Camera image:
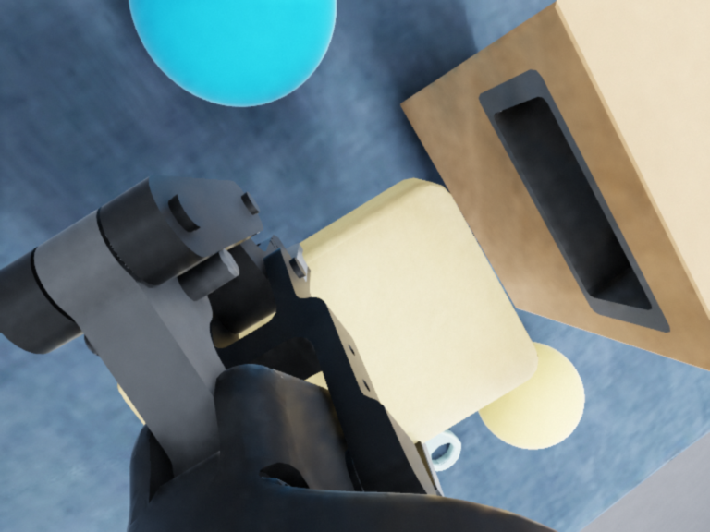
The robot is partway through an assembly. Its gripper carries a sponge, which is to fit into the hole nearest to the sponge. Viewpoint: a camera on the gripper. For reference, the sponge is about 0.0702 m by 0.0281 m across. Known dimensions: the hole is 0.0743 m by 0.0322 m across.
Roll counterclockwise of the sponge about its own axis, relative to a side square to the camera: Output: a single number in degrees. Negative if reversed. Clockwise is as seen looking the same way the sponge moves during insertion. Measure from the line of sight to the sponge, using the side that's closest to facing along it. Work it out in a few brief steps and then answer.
Across its leading end, its midline runs from (434, 179) to (526, 346)
Square to the camera, that would run from (429, 183) to (537, 353)
So it's rolled about 20° clockwise
Answer: -20

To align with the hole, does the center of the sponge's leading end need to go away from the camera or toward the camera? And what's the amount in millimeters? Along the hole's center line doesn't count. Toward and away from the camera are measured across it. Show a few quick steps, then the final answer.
Leading end at (482, 266), hole at (569, 208)
Gap along the axis ≈ 33.8 mm
Pushed straight in, it lands at (565, 209)
Its miss has a component of 3.6 px away from the camera
Scale that way ≈ 1.53 px/mm
Offset = 3.6 / 1.53 = 2.4 mm
Answer: toward, 2.4 mm

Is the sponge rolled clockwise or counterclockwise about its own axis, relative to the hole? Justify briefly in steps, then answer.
Across its leading end, its midline runs from (434, 179) to (526, 346)
Matched to the hole, that would run from (433, 179) to (528, 347)
So it's rolled about 2° clockwise
Answer: clockwise

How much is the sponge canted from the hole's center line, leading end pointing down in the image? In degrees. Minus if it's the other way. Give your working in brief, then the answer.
Leading end at (482, 266)
30 mm back along its center line: (401, 315)
If it were straight, that would be at (405, 319)
The difference has a component of 5.3 px up in the image
At about 3.22 px/mm, that's 5.3 / 3.22 = 1.6 mm
Its rear end leans asin(1.6 / 30) = 3° that way, so its leading end points down in the image
Answer: 3

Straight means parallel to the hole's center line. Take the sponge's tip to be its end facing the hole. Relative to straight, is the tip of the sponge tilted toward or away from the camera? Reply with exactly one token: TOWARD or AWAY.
TOWARD

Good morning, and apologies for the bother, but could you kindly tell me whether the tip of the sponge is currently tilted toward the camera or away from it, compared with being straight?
Toward

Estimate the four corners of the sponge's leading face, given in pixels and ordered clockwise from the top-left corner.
(424, 177), (446, 182), (544, 361), (511, 333)

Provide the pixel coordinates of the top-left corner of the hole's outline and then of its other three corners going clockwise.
(491, 114), (543, 94), (654, 311), (589, 296)

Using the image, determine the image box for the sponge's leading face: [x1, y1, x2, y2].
[424, 177, 544, 361]

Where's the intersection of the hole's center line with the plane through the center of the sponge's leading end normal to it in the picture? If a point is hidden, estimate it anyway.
(485, 266)
